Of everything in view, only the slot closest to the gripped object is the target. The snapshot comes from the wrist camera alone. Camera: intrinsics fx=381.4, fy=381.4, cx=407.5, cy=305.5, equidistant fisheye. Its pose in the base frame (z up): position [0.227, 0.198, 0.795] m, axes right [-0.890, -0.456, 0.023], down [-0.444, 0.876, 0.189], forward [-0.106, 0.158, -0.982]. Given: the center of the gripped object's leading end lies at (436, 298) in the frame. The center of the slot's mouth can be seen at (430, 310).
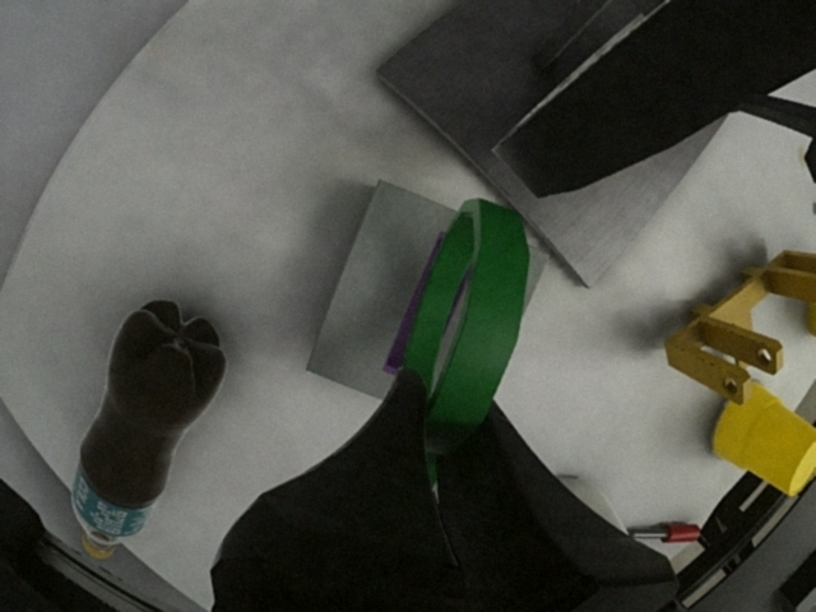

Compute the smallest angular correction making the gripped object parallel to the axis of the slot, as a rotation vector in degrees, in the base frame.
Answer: [2, 2, 0]

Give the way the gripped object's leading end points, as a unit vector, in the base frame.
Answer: [0.03, -0.04, -1.00]

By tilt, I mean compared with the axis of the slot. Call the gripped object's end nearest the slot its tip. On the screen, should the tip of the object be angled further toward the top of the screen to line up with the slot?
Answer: No

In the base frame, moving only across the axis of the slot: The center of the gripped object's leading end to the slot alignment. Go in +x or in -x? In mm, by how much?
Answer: -x, 3 mm

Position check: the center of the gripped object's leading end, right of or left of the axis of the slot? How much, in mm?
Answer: Right, 1 mm

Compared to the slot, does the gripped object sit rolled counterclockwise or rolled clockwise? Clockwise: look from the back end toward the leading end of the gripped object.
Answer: Counterclockwise

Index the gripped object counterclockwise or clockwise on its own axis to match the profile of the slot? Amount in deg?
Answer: Clockwise, 4.9°

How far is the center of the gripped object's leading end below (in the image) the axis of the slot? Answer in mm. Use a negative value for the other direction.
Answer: -8

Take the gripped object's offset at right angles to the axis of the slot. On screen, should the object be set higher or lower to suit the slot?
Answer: lower

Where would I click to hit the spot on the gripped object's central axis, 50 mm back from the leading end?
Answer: (457, 339)

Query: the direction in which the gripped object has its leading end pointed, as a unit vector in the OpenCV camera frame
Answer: [-0.04, -0.24, 0.97]

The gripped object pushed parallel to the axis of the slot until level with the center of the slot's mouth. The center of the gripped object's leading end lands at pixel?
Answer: (432, 292)
